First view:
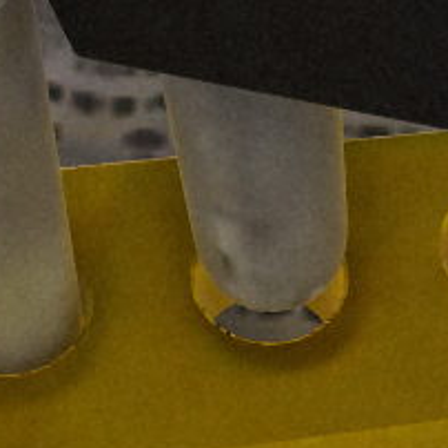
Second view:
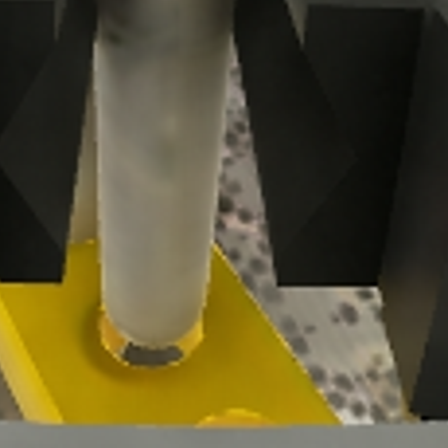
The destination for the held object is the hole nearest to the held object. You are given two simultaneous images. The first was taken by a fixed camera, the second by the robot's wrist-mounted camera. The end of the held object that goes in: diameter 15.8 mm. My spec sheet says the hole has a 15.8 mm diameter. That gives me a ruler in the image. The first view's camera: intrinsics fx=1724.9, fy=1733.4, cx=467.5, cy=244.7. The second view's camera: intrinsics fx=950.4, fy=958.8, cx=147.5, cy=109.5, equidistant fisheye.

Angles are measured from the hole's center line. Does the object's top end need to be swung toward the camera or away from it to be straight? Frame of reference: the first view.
The top end needs to be swung toward the camera.

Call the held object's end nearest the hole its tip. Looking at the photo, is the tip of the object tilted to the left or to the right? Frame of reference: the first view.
To the right.

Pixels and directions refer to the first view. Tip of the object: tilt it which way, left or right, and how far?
5° to the left
